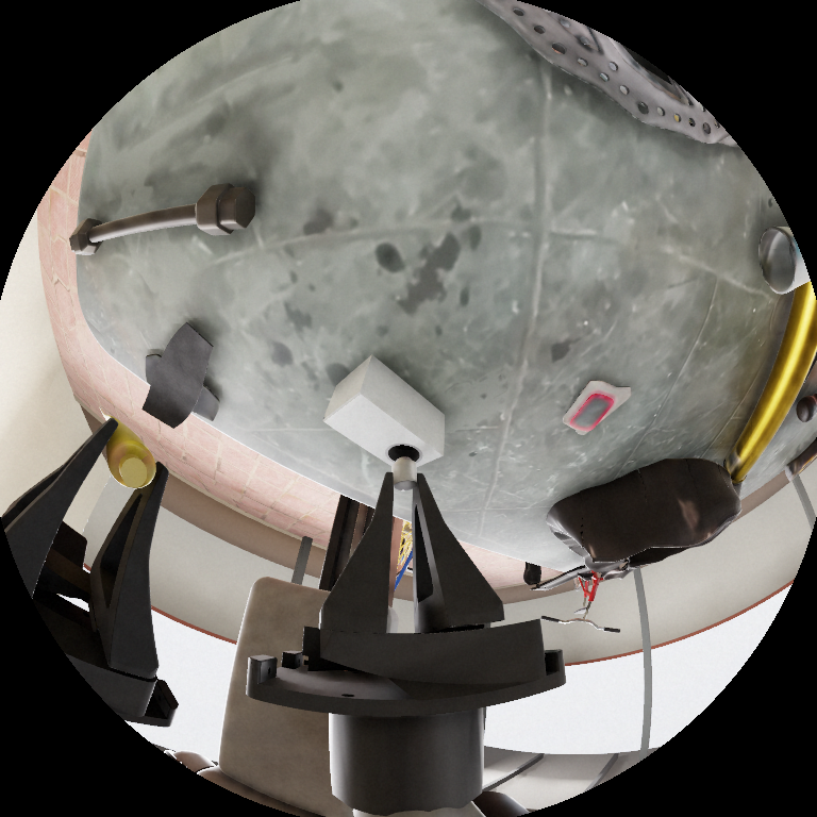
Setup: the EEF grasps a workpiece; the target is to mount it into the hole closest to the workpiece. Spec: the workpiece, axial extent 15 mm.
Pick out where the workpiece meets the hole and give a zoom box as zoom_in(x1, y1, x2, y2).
zoom_in(350, 410, 460, 520)
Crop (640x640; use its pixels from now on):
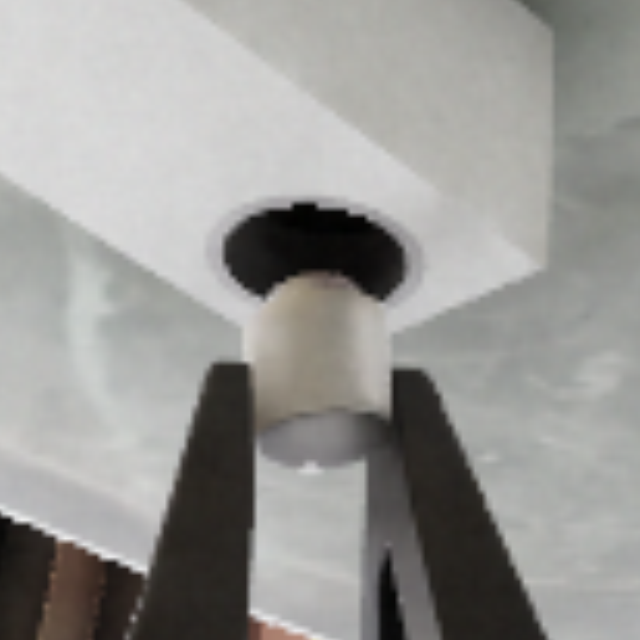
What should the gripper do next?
Swing the workpiece's rear end 11° left, pivoting on its leading end. Then push it straight in.
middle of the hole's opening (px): (314, 261)
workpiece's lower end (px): (312, 295)
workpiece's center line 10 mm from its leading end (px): (322, 395)
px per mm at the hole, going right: 11.4
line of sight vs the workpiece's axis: 58°
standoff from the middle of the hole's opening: 3.9 mm
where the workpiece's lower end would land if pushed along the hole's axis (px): (317, 258)
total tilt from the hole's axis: 11°
